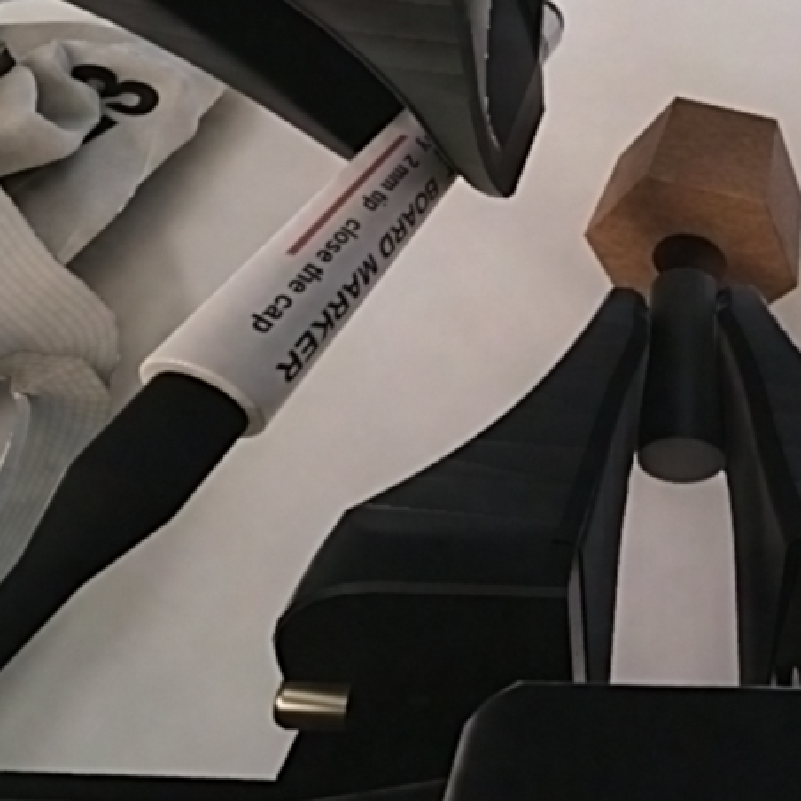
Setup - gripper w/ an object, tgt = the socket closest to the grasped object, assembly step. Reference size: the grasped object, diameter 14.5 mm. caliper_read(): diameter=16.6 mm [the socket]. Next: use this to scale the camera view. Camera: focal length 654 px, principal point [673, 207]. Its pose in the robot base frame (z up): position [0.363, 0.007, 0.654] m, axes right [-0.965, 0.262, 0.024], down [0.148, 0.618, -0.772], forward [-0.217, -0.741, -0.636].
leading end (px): [684, 293]
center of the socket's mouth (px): [689, 262]
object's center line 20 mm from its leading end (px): [683, 378]
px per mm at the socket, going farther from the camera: 3.2
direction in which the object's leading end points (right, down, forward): [0.03, -0.64, 0.77]
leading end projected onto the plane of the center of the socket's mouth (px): [696, 244]
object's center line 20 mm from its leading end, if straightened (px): [664, 376]
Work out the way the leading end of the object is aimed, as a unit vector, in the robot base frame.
[-0.29, -0.96, 0.00]
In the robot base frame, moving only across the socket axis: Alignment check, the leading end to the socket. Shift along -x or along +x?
+x
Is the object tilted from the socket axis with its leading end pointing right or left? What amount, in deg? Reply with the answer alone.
9° left
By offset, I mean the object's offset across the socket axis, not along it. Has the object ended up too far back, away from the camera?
No
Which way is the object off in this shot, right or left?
It's off to the right.
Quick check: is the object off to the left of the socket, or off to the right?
It's off to the right.
